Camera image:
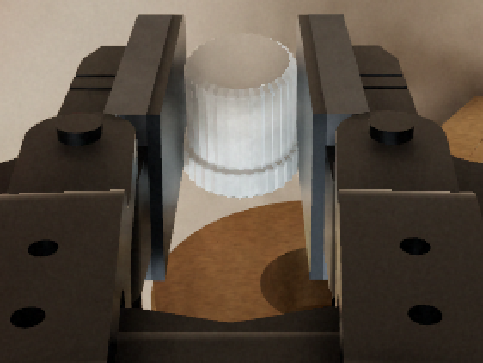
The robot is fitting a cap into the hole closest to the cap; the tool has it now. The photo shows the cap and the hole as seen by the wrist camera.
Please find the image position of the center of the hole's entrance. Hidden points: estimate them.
(331, 282)
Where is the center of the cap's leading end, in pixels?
(242, 160)
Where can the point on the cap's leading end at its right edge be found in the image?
(303, 161)
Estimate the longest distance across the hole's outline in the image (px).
144 px
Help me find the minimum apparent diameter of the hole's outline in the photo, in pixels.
80 px
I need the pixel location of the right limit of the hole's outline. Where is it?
(404, 282)
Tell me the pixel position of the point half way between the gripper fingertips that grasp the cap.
(240, 94)
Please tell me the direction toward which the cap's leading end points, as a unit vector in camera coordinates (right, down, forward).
[-0.01, 0.88, 0.48]
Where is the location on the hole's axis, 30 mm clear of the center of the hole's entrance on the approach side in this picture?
(333, 98)
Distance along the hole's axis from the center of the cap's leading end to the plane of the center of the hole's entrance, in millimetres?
19 mm
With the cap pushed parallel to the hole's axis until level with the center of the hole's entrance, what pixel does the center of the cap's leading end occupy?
(243, 274)
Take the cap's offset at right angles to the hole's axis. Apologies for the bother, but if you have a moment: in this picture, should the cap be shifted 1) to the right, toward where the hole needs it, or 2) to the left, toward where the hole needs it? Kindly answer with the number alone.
1
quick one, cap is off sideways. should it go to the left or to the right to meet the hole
to the right
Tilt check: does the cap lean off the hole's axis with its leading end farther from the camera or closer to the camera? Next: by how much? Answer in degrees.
farther, 14 degrees
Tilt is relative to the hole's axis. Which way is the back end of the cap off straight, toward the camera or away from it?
Toward the camera, by 14°.
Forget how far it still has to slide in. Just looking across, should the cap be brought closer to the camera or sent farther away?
closer
